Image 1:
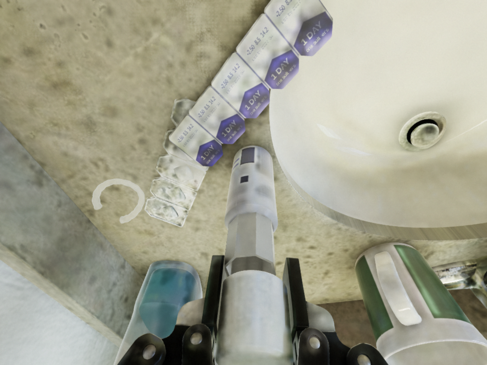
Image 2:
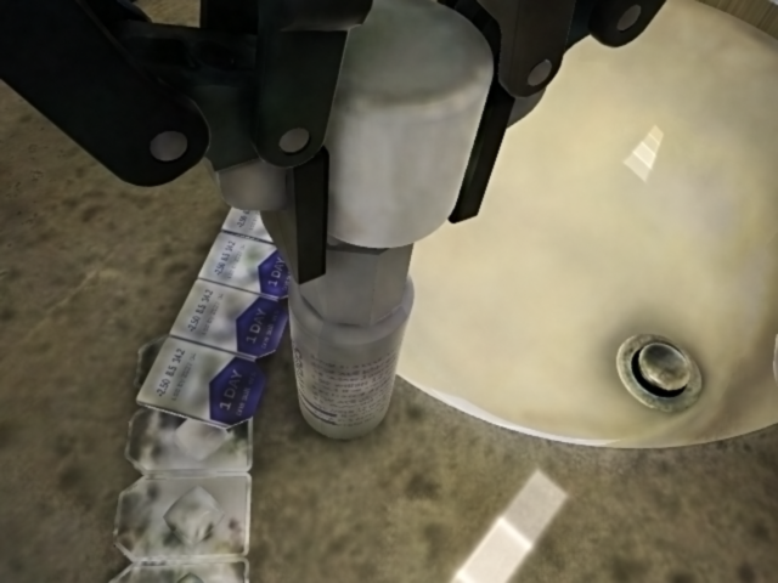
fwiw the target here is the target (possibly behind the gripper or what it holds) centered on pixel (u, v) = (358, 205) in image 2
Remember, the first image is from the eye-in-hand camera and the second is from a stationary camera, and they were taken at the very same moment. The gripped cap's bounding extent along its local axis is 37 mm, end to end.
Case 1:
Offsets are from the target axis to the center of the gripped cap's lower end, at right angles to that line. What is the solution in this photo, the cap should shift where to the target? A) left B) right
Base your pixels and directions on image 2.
A
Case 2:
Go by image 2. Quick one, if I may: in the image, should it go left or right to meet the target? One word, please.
left
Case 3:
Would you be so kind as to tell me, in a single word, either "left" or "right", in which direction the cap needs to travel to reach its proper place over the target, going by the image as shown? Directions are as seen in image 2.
left
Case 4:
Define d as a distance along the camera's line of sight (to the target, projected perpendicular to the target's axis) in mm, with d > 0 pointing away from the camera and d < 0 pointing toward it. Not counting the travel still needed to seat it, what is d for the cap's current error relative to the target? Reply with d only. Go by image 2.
-1.6
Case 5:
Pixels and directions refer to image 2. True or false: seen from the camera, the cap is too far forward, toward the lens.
True
